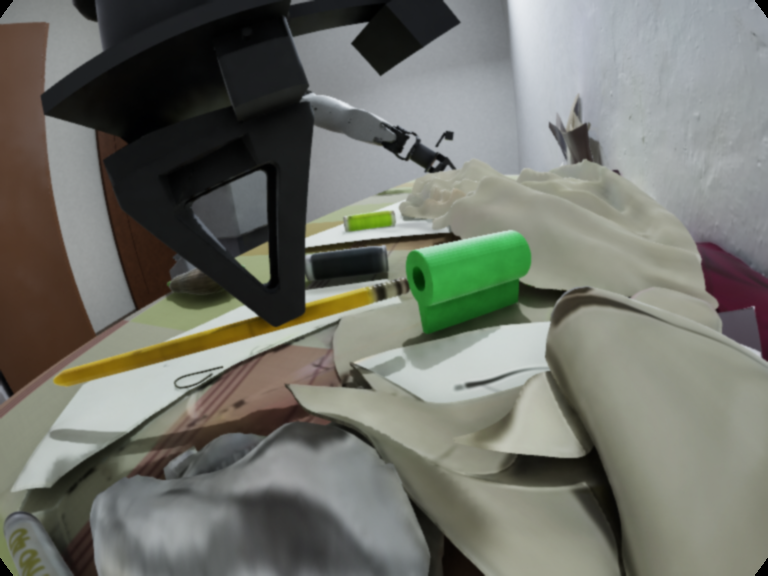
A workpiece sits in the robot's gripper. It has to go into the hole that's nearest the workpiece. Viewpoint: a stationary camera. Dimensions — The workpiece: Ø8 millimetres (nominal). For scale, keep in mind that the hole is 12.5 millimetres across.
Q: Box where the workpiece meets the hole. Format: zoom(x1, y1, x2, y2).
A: zoom(320, 210, 460, 350)
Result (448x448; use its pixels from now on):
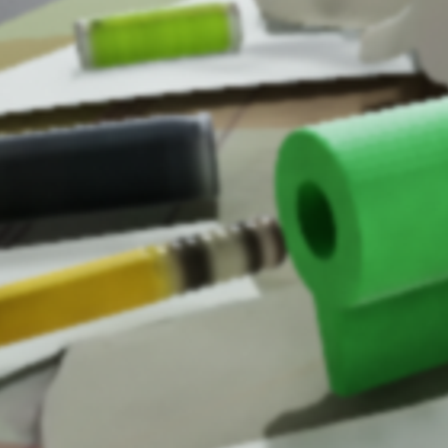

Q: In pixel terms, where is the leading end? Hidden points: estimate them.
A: (275, 240)

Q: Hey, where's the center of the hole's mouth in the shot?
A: (315, 220)

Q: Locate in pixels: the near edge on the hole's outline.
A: (333, 215)

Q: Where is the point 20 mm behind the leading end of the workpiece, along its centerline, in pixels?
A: (144, 276)

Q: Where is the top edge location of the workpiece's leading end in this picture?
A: (268, 213)

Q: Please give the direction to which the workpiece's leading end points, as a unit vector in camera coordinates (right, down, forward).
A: [0.92, -0.25, 0.31]

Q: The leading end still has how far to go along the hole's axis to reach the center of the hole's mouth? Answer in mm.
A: 9.1 mm

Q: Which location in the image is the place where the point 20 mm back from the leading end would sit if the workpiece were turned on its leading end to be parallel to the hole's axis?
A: (143, 274)

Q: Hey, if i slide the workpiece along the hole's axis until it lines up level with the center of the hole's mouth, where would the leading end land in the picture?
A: (331, 225)

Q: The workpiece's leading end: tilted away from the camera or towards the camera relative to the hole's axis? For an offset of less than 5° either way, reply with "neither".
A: neither

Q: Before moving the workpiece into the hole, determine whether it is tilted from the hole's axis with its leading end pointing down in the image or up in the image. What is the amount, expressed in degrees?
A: 1° up

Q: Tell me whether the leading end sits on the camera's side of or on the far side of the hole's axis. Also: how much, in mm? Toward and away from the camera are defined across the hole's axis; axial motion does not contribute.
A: 4.7 mm to the camera's side
